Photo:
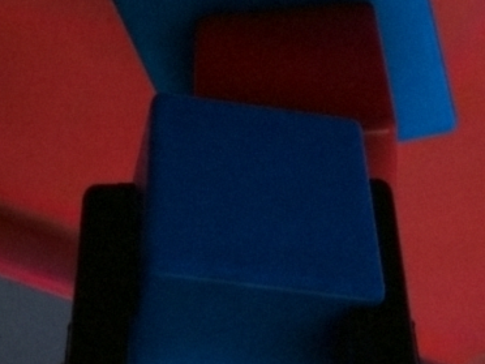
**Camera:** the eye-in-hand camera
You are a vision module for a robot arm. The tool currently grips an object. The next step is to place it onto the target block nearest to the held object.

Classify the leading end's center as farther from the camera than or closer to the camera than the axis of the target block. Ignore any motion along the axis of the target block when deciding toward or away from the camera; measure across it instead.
closer
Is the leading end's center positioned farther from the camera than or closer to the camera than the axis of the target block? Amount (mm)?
9.1 mm closer
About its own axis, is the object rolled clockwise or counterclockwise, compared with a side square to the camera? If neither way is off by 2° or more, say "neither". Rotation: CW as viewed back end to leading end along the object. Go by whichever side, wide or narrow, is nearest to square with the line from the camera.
clockwise
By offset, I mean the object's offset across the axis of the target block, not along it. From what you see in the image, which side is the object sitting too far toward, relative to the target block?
The left
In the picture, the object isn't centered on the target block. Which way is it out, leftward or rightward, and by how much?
Leftward, 9.1 mm
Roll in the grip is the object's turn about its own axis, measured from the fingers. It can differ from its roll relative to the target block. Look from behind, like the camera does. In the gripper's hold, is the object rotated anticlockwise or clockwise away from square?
It's rotated clockwise by 12.9 degrees.
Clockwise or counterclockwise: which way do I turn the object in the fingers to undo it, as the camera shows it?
counterclockwise
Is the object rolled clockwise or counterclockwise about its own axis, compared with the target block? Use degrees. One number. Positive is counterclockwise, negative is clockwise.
-17.5
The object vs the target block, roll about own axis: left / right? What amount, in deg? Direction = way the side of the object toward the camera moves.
17.5° right
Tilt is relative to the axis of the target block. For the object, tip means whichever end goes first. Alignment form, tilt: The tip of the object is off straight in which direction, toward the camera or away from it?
The tip is off straight by 2.6° toward the camera.
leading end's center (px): (235, 169)
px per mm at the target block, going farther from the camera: 4.4
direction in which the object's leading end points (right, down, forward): [0.04, -0.69, 0.72]
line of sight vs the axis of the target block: 49.1°
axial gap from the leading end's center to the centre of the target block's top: 1.6 mm
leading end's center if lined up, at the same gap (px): (300, 207)
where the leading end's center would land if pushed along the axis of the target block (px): (235, 161)
